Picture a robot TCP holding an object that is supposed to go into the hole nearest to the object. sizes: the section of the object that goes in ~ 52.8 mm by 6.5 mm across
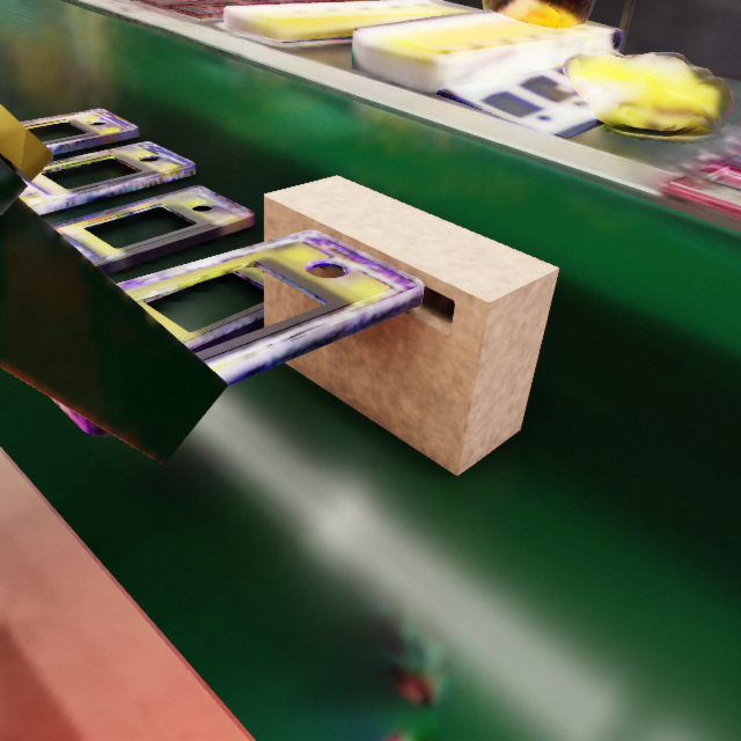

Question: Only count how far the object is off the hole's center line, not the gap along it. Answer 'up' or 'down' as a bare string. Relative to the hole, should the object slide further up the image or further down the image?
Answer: down
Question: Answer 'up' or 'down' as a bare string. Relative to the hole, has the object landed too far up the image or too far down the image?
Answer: up
